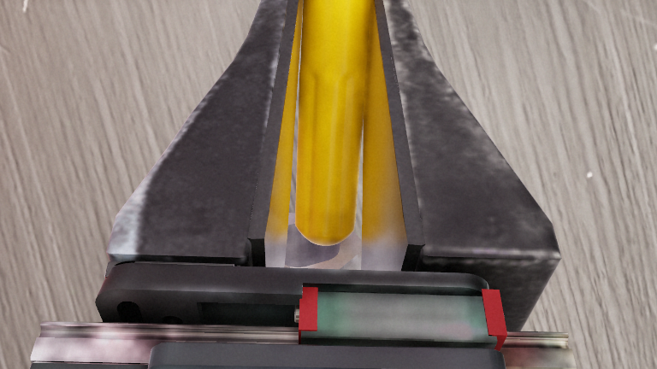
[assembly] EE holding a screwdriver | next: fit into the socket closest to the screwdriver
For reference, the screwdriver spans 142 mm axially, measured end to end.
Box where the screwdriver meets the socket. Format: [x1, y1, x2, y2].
[180, 0, 500, 320]
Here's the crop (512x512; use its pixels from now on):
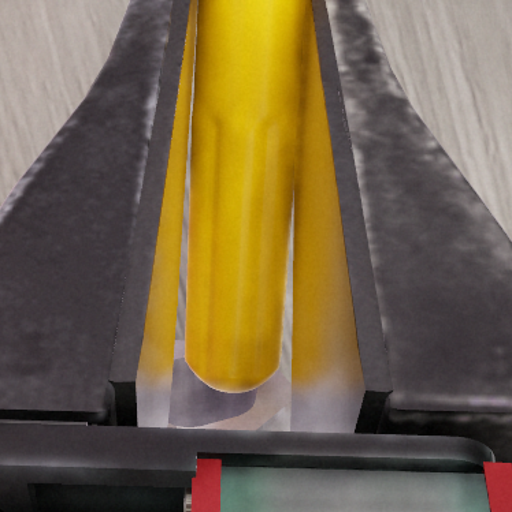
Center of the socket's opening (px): (197, 388)
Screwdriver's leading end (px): (231, 386)
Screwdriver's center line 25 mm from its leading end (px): (239, 250)
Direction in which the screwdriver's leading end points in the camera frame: [-0.05, 0.90, 0.43]
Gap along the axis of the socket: 2.7 mm
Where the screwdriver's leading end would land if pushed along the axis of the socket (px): (232, 399)

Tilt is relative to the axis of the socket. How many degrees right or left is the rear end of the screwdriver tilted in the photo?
4° right.

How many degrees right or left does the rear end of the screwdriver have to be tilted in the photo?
4° left.

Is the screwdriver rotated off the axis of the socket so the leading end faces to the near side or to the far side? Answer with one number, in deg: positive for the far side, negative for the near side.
-4

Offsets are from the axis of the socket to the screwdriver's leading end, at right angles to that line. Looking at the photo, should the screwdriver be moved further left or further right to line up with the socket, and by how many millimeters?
Further left, 6.0 mm

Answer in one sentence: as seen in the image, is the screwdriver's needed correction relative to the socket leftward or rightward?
Its needed correction is leftward.

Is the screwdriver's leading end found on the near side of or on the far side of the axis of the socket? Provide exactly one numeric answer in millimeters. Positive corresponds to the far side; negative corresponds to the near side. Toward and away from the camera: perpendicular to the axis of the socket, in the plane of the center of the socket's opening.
-3.5
